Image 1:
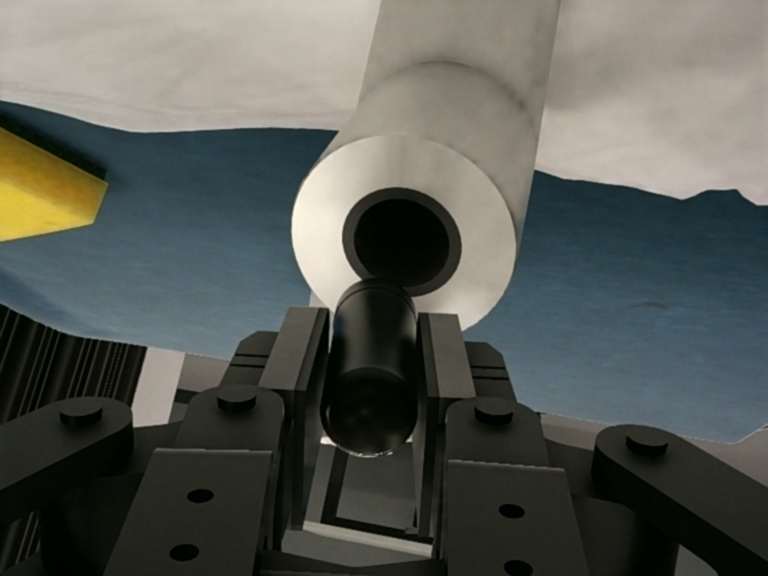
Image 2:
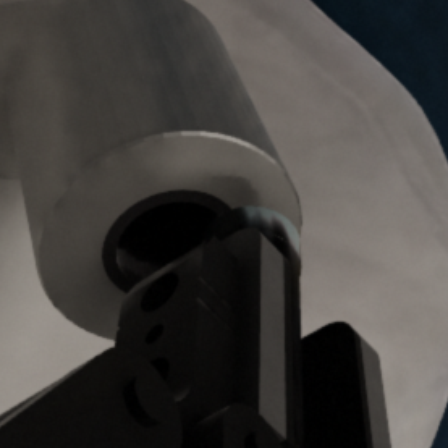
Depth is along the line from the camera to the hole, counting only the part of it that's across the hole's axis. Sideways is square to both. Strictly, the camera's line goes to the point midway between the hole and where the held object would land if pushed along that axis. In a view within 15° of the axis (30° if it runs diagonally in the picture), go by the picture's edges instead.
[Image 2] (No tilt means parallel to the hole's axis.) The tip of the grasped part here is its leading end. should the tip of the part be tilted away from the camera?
no

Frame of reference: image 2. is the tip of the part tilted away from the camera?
yes

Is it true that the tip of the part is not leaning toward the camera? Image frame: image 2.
Yes

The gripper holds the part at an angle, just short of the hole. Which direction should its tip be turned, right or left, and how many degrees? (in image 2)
Left, 15 degrees

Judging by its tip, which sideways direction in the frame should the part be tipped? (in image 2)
Left

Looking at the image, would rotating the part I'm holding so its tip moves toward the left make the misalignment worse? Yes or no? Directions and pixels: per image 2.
No

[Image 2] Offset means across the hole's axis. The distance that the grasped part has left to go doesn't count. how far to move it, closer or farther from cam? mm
farther, 2.1 mm

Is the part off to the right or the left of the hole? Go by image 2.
It's off to the right.

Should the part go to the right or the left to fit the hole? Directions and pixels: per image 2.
It should go to the left.

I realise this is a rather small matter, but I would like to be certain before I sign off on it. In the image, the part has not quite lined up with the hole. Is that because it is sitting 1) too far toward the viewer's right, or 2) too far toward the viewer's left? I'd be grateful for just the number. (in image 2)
1
